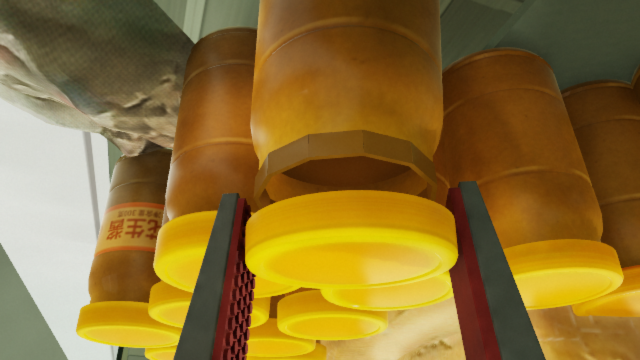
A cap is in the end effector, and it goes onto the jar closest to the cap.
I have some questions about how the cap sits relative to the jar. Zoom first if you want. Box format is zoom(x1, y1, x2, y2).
zoom(180, 10, 480, 310)
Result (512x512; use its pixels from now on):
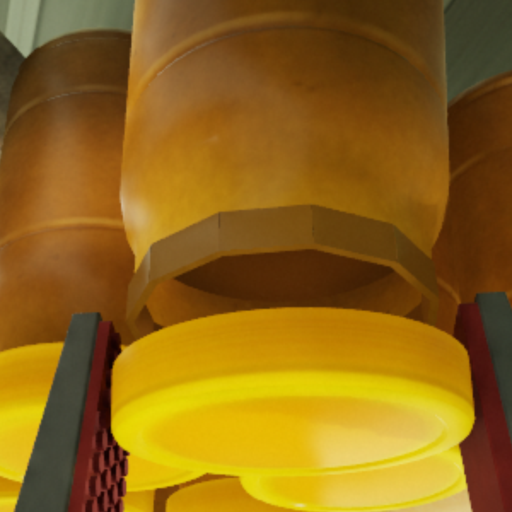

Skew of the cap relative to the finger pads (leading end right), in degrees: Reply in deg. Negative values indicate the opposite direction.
0

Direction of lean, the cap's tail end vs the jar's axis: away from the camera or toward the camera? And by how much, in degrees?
6° away

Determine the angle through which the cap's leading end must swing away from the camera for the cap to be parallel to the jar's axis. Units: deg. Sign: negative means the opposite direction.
6

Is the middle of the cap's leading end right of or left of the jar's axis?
right

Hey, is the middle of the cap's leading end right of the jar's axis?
yes

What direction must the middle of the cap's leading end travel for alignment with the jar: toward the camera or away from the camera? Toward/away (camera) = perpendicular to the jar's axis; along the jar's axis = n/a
toward

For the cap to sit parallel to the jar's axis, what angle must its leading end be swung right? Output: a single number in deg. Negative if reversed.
0

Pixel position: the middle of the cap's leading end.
[288, 377]

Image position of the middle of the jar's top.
[282, 329]

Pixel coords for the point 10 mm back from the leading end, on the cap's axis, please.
[291, 435]

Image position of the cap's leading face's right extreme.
[466, 371]

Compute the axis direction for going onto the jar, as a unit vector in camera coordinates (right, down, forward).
[0.00, -0.86, 0.51]

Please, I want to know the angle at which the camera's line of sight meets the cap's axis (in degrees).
71

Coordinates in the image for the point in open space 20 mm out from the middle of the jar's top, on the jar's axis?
[286, 443]

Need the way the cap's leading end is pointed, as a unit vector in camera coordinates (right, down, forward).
[-0.01, -0.91, 0.42]

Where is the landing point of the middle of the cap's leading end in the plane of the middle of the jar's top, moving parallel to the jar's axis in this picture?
[287, 340]
